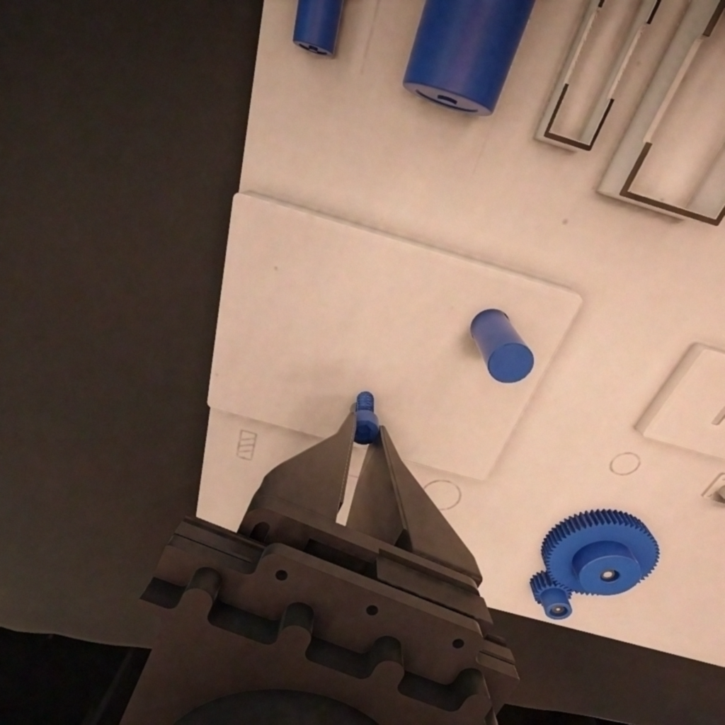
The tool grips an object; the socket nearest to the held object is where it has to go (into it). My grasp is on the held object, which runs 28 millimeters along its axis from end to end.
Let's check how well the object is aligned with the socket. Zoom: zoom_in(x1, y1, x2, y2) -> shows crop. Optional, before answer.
zoom_in(310, 340, 410, 440)
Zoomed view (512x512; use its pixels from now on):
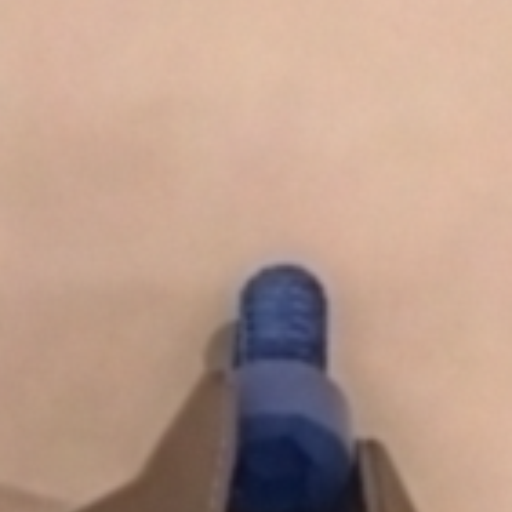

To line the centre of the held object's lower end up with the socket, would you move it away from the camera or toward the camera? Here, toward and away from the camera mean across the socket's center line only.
away

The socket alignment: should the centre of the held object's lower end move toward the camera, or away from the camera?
away

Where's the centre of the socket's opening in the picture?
[251, 359]

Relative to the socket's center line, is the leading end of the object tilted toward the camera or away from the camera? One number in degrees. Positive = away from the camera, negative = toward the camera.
1

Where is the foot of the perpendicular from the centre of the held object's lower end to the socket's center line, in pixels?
[250, 371]

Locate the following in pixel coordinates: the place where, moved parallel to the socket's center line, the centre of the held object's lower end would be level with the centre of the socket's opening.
[285, 291]

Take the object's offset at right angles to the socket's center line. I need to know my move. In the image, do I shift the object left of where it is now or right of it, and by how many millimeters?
Left of it, 2.3 mm

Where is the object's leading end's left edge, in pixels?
[239, 297]

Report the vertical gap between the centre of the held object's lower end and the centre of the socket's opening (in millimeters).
2.1 mm

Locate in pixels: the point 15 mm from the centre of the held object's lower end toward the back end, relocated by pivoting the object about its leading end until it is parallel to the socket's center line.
[272, 390]

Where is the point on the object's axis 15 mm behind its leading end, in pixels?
[280, 389]

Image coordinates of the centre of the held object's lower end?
[283, 302]

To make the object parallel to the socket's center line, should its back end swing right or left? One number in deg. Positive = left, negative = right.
2
